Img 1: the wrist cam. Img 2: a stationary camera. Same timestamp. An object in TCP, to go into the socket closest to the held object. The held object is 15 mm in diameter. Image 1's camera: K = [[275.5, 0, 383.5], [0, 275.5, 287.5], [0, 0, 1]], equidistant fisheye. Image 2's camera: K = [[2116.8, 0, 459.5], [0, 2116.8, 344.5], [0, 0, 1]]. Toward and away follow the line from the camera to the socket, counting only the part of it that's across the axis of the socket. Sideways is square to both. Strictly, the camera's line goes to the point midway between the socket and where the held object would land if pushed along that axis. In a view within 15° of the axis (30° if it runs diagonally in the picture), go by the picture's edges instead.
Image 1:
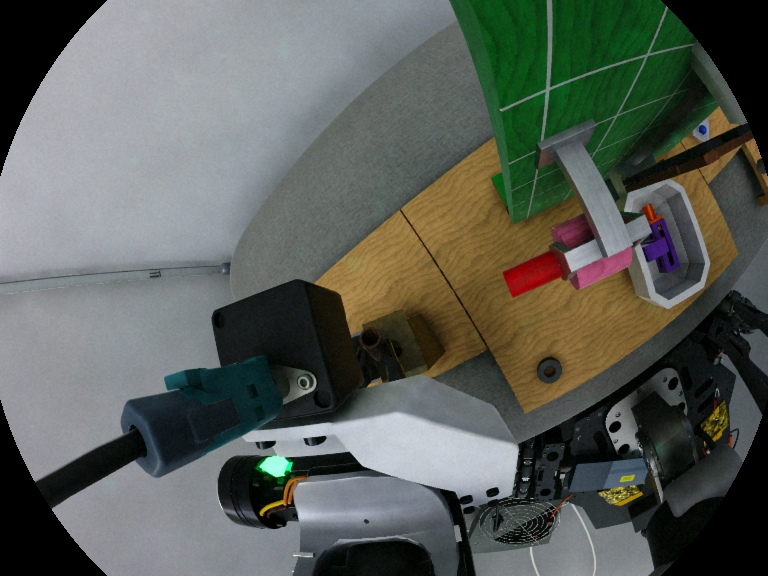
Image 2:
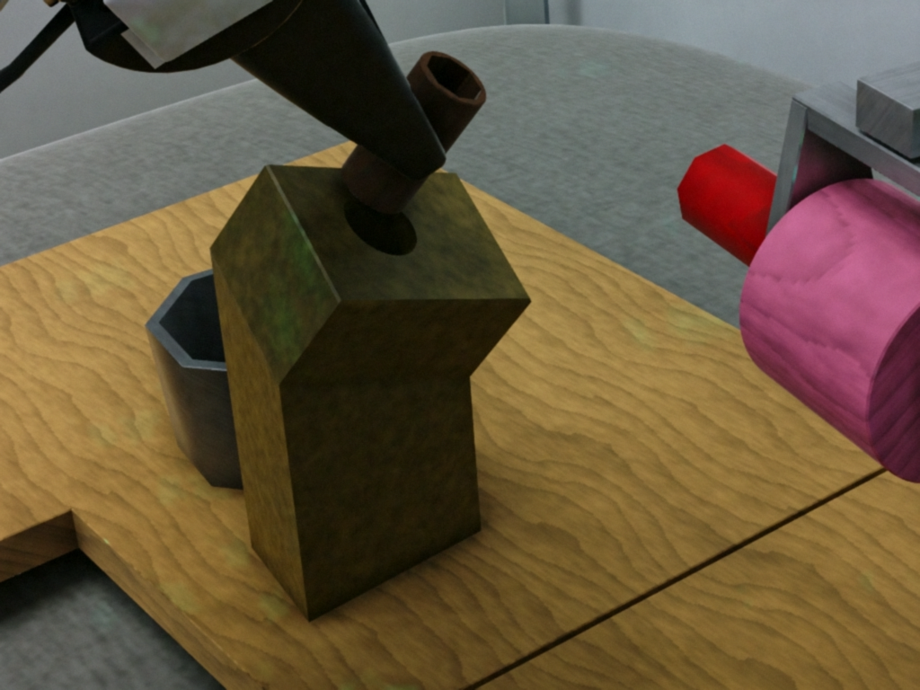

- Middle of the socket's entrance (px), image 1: (391,349)
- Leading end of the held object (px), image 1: (381,351)
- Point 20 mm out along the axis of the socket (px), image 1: (386,341)
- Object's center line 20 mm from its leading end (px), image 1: (374,342)
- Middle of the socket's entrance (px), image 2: (380,224)
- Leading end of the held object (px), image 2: (373,187)
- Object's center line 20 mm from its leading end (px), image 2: (426,115)
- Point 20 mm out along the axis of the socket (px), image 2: (431,154)
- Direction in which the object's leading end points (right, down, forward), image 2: [-0.54, 0.66, 0.53]
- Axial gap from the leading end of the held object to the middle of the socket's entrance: 2 mm
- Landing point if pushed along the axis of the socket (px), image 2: (367,195)
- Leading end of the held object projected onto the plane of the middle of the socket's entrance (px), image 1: (381,352)
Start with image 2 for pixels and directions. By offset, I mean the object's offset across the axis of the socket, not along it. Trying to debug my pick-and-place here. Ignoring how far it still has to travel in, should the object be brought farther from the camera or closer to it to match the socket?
Closer
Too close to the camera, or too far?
Too far.
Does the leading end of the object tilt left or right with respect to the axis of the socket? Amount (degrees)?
Left, 1°
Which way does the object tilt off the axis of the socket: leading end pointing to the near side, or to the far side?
Near side
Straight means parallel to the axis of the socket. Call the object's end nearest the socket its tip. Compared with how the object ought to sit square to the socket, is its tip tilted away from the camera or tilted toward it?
Toward it
